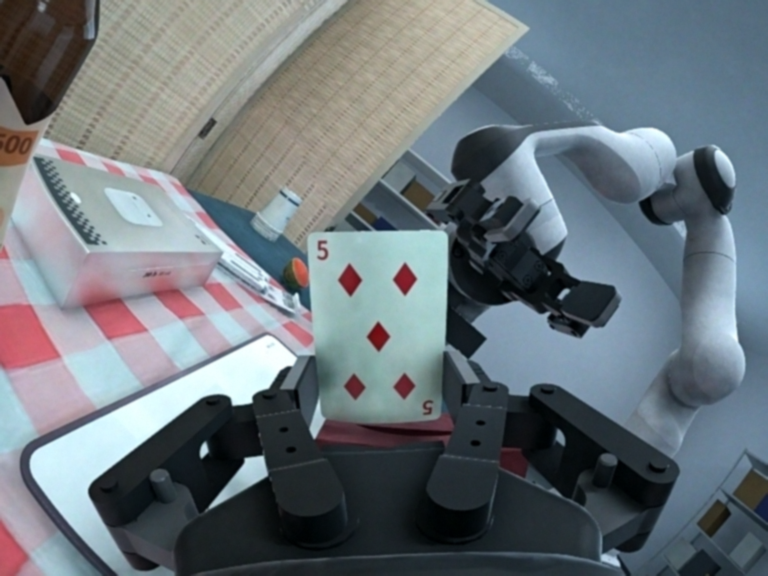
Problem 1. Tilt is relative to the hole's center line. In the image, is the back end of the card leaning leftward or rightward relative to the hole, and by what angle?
Leftward, 4°

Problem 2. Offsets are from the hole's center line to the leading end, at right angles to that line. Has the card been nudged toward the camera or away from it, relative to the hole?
Toward it

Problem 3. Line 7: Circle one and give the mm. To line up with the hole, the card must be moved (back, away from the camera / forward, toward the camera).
Back, away from the camera, 5 mm

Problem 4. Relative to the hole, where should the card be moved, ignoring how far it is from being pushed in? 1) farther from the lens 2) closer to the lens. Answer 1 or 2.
1

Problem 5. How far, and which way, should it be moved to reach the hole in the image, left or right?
19 mm right

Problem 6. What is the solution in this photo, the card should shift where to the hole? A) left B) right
B

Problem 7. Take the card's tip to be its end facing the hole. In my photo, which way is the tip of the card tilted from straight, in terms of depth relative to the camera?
Away from the camera
